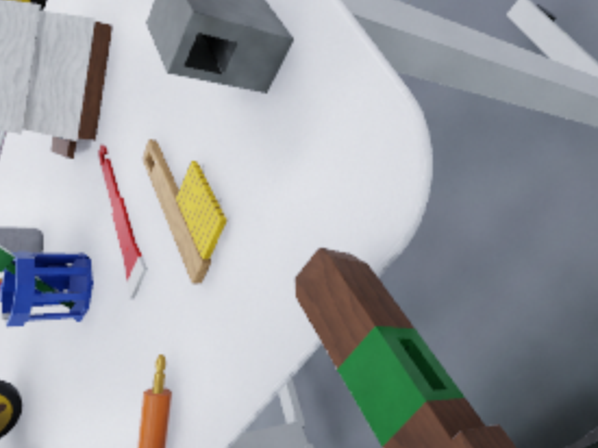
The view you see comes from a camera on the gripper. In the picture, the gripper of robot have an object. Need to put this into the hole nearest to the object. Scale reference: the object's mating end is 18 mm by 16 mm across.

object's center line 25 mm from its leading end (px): [367, 333]
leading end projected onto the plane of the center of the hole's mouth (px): [210, 54]
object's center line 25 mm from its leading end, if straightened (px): [361, 338]
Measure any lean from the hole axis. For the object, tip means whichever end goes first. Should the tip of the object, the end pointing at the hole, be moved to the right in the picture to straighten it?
Yes
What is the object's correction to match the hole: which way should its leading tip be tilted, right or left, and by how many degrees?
Right, 4.3 degrees
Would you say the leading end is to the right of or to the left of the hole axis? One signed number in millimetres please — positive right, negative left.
-0.2
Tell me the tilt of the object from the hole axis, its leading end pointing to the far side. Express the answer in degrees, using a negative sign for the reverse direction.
1.5
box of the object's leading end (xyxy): [291, 245, 353, 284]
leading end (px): [323, 265]
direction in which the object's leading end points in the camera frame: [-0.48, -0.58, 0.66]
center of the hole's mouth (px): [211, 54]
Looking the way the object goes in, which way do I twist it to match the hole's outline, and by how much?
Counterclockwise, 12.4°
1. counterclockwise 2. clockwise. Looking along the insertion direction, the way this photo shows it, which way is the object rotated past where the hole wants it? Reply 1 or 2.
2
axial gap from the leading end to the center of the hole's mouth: 116.3 mm
